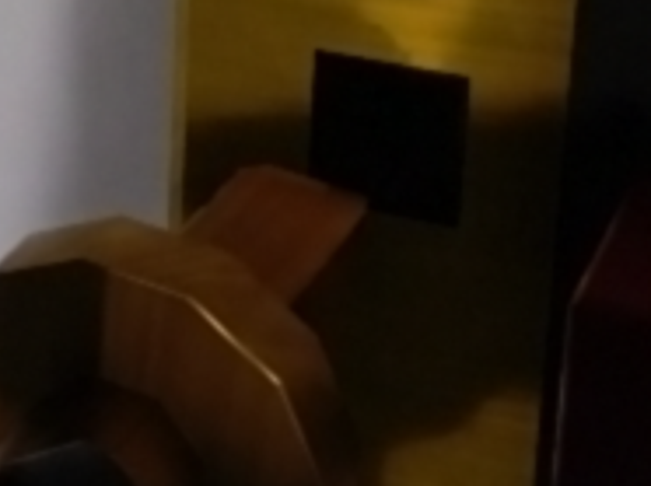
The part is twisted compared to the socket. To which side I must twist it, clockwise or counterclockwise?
Counterclockwise

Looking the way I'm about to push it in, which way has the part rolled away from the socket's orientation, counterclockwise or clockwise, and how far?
Clockwise, 6°.

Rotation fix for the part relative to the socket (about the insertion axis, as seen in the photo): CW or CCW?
CCW

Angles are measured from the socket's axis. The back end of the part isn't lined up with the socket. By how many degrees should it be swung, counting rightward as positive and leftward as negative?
+3°

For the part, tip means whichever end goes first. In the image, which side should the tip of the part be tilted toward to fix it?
Left

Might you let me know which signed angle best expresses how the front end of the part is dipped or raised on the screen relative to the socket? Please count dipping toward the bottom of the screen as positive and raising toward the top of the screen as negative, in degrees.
-6°

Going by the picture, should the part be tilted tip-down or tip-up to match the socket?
tip-down

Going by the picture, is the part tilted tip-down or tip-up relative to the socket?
tip-up
